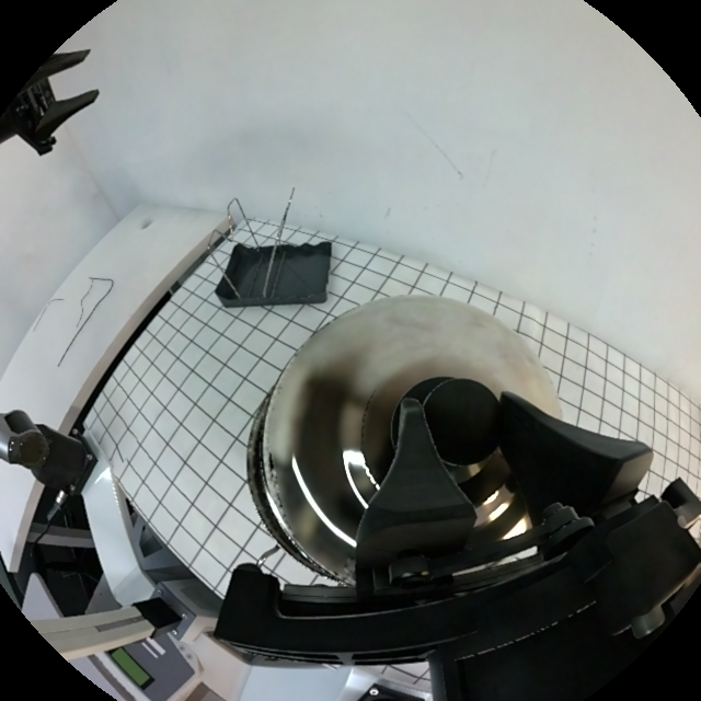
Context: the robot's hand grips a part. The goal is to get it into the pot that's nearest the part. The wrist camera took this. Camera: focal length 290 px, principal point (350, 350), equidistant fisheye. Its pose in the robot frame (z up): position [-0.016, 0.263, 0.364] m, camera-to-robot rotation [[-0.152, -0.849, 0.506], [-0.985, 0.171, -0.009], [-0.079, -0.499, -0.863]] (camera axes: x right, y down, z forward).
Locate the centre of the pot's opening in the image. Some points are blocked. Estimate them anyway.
(377, 452)

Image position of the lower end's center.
(424, 441)

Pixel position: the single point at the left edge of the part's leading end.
(260, 442)

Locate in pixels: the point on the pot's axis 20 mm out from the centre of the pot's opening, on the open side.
(378, 447)

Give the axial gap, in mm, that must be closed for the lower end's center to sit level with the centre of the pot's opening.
Unclear from nearly end-on: about 44 to 69 mm. A look from the side would help.

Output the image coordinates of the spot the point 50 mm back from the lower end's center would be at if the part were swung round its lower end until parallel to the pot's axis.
(440, 420)

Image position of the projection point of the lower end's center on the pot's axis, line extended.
(378, 439)

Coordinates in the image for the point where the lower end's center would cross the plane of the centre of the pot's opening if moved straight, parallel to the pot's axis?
(414, 453)

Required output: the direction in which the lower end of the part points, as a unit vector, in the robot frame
[0.13, 0.04, -0.99]

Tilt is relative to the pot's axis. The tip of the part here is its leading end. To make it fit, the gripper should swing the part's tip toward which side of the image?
Right

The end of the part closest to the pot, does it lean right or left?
It leans left.

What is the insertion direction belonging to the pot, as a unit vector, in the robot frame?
[0.00, 0.00, -1.00]

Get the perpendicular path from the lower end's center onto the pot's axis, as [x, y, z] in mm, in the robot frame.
[7.3, 29.2, 0.0]

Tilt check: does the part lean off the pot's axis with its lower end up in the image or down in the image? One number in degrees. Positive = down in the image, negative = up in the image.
-7

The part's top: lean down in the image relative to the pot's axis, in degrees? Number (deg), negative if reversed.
7

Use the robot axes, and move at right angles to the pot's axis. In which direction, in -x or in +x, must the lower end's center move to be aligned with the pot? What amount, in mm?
+x, 7.3 mm

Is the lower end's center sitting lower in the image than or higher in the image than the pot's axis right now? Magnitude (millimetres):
lower, 2.8 mm

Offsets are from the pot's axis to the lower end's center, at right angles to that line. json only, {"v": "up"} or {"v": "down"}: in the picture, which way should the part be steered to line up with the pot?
{"v": "up"}

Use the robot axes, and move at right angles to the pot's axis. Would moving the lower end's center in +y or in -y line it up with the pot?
+y

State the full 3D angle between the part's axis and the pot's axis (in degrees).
8°
